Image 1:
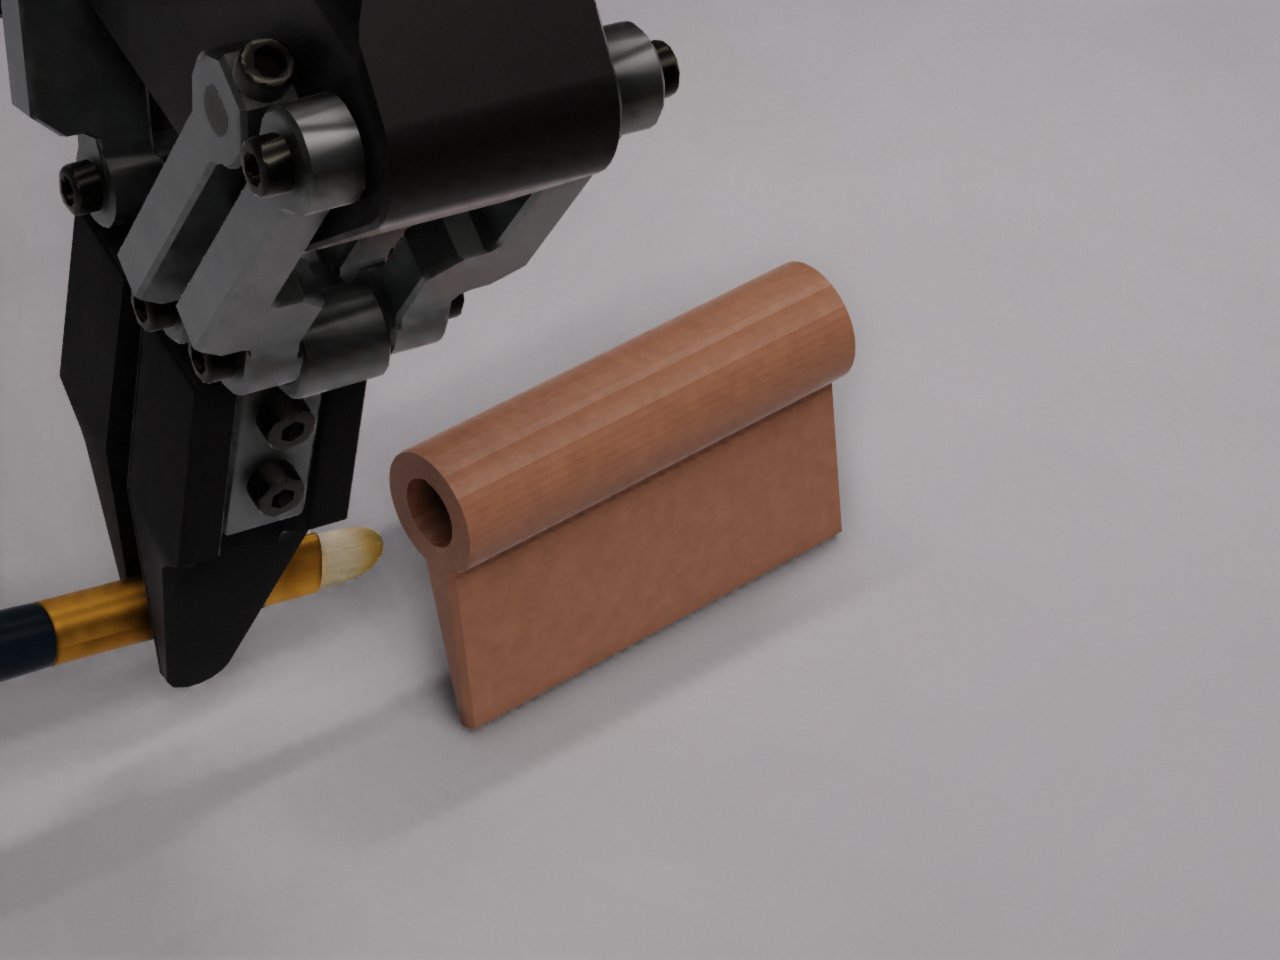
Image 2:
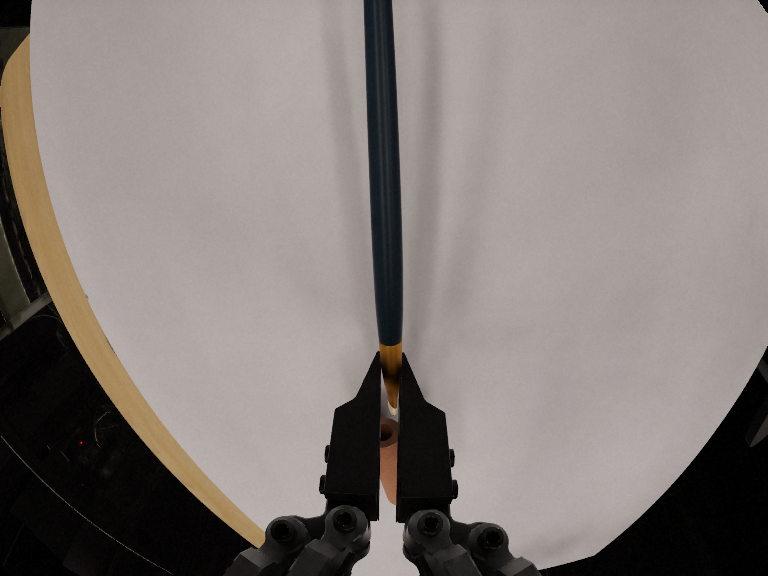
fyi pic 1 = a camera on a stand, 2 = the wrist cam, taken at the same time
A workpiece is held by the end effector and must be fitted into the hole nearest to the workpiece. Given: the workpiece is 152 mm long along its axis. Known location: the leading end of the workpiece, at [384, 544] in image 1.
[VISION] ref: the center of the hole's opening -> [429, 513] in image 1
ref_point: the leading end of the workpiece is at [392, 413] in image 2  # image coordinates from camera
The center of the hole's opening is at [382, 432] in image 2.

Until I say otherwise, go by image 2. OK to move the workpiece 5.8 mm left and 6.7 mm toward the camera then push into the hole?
No. Tilt the workpiece's rear end 6 degrees left and 9 degrees away from the camera, pivoting on its leading end. Then make that move, and guide it straight in.
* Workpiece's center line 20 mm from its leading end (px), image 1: [233, 584]
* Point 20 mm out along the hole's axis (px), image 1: [286, 584]
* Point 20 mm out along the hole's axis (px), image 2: [373, 400]
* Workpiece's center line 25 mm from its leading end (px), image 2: [391, 376]
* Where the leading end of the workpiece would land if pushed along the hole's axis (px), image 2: [393, 417]
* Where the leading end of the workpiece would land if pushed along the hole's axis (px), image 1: [401, 535]
